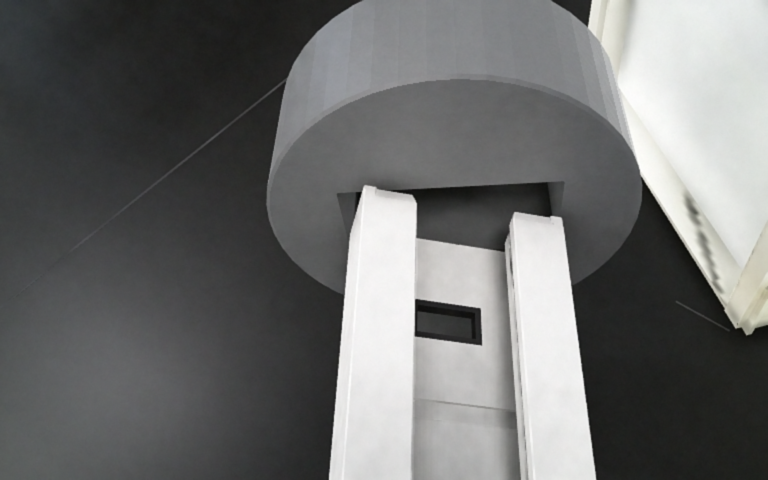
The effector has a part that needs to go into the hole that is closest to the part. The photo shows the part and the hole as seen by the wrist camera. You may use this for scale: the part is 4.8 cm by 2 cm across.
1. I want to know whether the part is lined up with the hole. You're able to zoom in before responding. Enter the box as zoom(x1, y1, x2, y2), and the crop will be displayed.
zoom(230, 60, 650, 480)
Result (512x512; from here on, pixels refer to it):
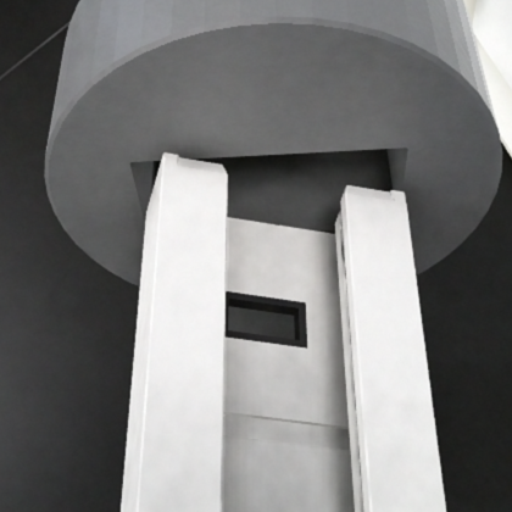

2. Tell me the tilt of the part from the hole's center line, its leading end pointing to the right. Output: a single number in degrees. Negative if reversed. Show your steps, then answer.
Leading end at (272, 201)
50 mm back along its center line: (276, 441)
If it were straight, that would be at (281, 437)
The difference has a component of 4.5 px to the left
At about 6.05 px/mm, that's 4.5 / 6.05 = 0.7 mm
Its rear end leans asin(0.7 / 50) = 1° that way, so its leading end points to the right
Answer: +1

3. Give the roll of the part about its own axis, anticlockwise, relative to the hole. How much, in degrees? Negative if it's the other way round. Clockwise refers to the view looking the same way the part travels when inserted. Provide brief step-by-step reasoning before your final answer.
Across its leading end, its midline runs from (154, 182) to (385, 219)
Matched to the hole, that would run from (154, 205) to (394, 197)
So it's rolled about 18° clockwise
Answer: -18

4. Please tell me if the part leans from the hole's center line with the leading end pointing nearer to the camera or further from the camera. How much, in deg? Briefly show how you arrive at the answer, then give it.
If it were straight, the part would be seen about 51° from end-on
It's seen about 53° from end-on
Its rear end leans 53 - 51 = 2° further from the camera, so its leading end points nearer to the camera
Answer: 2° nearer

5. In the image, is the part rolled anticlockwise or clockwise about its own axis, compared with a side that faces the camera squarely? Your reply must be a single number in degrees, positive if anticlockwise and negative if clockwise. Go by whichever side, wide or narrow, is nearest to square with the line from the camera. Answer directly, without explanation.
-17
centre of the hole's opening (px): (269, 196)
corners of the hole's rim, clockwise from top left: (129, 162), (408, 147), (398, 227), (148, 238)
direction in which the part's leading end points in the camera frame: [0.04, -0.81, 0.58]
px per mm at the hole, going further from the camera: 3.1
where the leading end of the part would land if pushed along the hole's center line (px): (272, 196)
